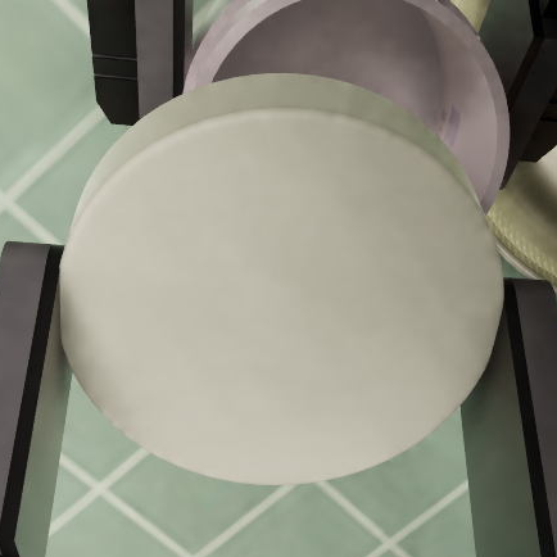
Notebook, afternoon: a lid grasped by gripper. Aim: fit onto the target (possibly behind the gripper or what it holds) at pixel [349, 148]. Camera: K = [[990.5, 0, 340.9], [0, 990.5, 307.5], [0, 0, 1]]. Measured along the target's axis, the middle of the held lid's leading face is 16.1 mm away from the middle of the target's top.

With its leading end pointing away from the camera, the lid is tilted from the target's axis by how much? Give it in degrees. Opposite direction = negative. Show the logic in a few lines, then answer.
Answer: Leading end at x=281, y=272
10 mm back along its center line: x=284, y=315
If it were straight, that would be at x=285, y=304
The difference has a component of 10.1 px away from the camera
At about 7.62 px/mm, that's 10.1 / 7.62 = 1.3 mm
Its rear end leans asin(1.3 / 10) = 7° that way, so its leading end points towards the camera
=> -7
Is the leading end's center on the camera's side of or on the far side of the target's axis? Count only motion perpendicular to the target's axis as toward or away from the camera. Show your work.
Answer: Leading end at x=281, y=272, target at x=349, y=148
Gap along the axis ≈ 16.1 mm
Pushed straight on, it lands at x=276, y=228
Its miss has a component of 61.2 px away from the camera
Scale that way ≈ 6.8 px/mm
Offset = 61.2 / 6.8 = 9.0 mm
=> far side
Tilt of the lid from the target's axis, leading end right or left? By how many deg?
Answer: right, 3 deg
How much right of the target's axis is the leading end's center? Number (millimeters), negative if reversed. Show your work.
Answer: Leading end at x=281, y=272, target at x=349, y=148
Gap along the axis ≈ 16.1 mm
Pushed straight on, it lands at x=276, y=228
Its miss has a component of 89.5 px left
Scale that way ≈ 7.12 px/mm
Offset = 89.5 / 7.12 = 12.6 mm
=> -12.6
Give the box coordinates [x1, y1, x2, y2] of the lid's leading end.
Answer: [69, 73, 485, 430]
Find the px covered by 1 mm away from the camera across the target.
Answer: 7.0
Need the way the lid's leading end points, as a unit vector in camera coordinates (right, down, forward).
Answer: [-0.08, -0.54, 0.84]
